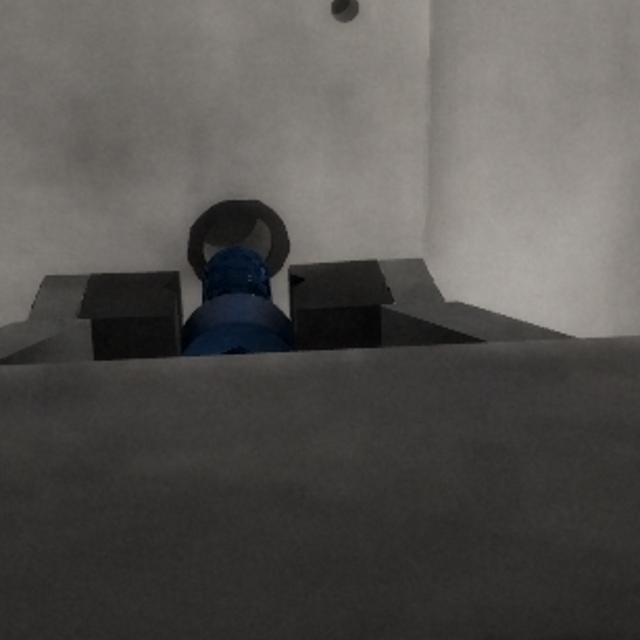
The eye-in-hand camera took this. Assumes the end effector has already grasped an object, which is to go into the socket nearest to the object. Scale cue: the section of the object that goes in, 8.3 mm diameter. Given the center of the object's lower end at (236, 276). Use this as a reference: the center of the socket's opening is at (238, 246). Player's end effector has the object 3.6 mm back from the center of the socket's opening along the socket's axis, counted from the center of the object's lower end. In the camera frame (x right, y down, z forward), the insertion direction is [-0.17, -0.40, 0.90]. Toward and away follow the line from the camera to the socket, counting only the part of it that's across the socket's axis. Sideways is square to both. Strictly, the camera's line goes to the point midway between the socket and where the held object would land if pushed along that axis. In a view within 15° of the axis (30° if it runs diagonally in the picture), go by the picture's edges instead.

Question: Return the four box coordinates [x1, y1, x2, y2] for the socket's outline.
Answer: [203, 213, 273, 278]
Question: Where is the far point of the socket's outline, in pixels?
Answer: (251, 275)
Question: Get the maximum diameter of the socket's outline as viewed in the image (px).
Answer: 71
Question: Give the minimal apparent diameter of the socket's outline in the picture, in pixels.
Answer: 64
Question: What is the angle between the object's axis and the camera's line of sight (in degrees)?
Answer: 21
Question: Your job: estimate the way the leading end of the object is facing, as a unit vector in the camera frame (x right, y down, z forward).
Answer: [0.00, -0.34, 0.94]
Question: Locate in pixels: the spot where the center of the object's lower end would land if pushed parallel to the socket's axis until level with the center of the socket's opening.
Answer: (231, 264)
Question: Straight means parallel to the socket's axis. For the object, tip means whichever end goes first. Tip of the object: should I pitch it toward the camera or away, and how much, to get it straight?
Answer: Toward, 7°
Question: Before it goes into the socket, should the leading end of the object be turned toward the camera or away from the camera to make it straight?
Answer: toward
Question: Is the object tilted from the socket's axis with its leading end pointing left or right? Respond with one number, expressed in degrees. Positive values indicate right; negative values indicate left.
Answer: 8
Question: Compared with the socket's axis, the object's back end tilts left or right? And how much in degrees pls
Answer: 8° left
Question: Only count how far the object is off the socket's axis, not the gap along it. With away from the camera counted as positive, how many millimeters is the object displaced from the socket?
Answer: 1.9 mm
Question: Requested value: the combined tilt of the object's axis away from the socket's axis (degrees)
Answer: 11
